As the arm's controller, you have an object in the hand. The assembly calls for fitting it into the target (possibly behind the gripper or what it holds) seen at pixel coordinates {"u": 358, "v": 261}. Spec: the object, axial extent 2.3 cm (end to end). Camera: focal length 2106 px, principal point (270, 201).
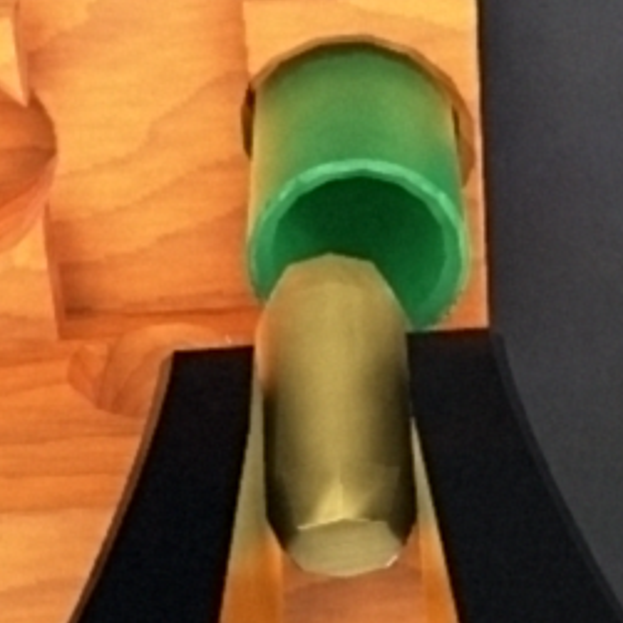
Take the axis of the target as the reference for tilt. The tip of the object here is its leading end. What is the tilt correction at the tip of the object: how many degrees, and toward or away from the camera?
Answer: 24.3° away from the camera
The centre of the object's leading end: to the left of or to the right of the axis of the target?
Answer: left
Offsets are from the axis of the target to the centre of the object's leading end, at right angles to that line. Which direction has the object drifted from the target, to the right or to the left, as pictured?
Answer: It has drifted to the left.
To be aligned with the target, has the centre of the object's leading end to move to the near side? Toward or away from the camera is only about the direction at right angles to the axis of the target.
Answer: no
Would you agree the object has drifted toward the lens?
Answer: Yes
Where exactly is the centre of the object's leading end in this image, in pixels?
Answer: (330, 285)
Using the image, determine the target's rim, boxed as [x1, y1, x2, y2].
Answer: [263, 177, 452, 342]
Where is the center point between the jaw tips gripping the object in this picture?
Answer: (339, 431)
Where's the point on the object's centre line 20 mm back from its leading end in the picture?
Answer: (342, 512)
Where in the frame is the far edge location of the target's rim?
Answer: (359, 343)
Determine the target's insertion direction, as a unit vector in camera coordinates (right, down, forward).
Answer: [0.02, -0.47, 0.88]
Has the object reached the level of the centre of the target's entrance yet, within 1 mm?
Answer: no
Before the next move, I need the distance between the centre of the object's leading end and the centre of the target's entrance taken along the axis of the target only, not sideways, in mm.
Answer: 6.5 mm
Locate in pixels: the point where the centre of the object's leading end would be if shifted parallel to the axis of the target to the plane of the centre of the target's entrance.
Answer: (330, 244)
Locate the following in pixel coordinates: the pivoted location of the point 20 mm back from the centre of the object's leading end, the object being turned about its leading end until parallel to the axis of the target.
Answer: (332, 431)
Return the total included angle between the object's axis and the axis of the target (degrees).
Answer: 24.3°
